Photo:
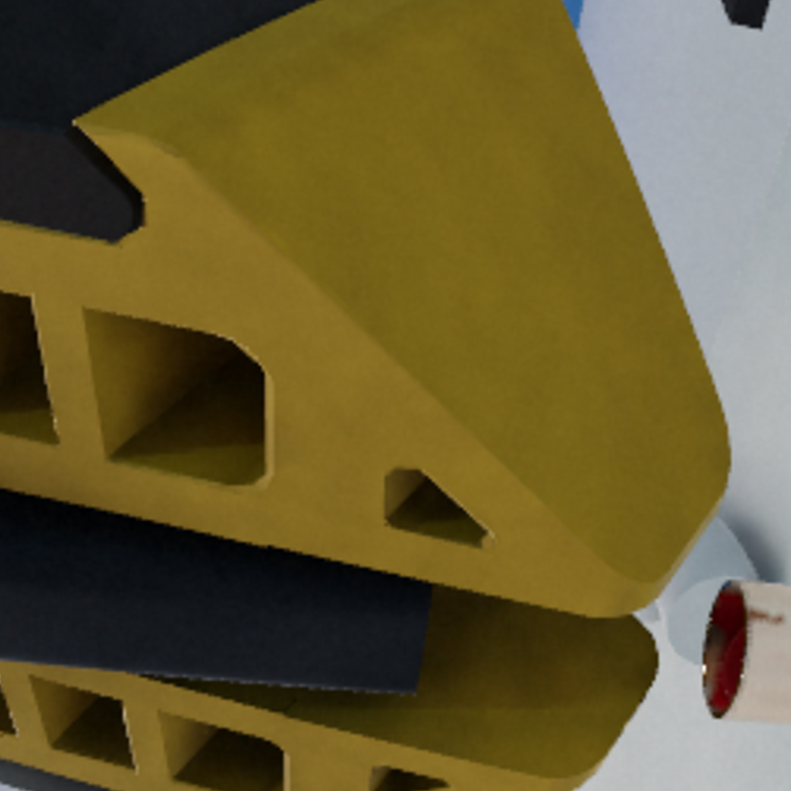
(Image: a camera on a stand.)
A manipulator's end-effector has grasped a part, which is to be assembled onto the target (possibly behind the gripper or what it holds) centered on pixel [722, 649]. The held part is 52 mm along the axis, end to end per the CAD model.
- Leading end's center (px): (425, 560)
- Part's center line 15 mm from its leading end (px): (201, 543)
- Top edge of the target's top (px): (730, 577)
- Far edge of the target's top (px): (702, 645)
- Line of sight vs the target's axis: 72 deg
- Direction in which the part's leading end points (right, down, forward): [0.99, 0.08, 0.11]
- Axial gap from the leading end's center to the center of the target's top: 19.4 mm
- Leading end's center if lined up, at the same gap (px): (422, 616)
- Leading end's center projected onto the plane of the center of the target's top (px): (706, 593)
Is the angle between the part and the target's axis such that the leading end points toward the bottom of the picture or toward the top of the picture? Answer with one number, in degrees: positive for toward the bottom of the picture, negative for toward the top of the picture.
-3
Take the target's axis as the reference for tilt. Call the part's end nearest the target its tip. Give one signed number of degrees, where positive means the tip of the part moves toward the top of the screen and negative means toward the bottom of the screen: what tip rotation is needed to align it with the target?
-3
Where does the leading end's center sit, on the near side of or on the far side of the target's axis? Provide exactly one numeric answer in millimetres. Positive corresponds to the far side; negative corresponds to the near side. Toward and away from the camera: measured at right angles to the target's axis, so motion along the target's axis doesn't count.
+5.2
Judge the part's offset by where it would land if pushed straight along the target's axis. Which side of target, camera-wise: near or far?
Far.
